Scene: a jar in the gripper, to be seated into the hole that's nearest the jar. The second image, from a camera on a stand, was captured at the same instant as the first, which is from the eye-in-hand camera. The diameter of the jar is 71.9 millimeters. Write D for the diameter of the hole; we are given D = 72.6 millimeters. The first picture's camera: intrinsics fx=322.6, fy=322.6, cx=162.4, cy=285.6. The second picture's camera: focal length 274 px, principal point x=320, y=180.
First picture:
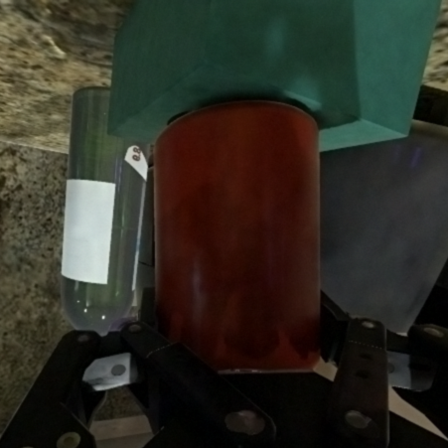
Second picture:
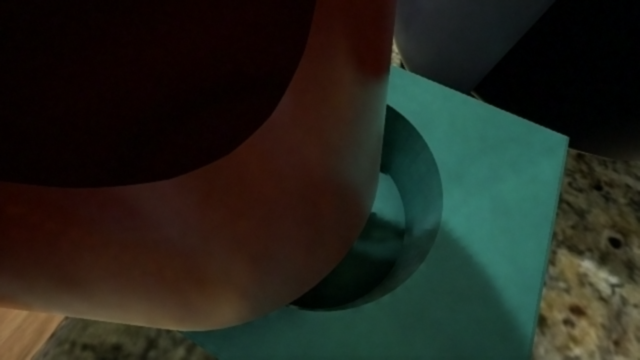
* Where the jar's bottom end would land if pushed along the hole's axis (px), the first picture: x=235, y=118
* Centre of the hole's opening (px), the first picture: x=236, y=133
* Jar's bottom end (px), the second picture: x=237, y=175
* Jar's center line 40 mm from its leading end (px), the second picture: x=128, y=17

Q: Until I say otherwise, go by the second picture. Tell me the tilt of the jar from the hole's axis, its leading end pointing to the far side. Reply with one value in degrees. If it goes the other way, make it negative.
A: -10

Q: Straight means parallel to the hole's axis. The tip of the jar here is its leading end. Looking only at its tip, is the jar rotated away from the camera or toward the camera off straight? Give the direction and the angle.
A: Toward the camera, 10°
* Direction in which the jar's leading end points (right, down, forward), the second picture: [0.13, 0.53, 0.84]
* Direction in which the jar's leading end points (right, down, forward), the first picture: [-0.01, -1.00, -0.02]
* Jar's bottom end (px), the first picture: x=231, y=139
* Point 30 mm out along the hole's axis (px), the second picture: x=329, y=115
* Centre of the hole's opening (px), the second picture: x=322, y=177
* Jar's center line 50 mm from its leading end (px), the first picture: x=233, y=248

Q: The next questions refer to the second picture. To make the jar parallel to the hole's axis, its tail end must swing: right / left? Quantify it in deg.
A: Right, 7°

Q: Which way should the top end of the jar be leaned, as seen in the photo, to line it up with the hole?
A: Right
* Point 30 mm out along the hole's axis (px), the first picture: x=227, y=192
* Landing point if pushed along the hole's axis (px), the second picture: x=244, y=188

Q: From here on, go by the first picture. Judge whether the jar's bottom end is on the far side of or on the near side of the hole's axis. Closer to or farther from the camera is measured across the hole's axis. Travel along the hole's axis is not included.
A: Near side

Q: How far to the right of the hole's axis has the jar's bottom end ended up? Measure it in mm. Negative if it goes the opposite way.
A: -2
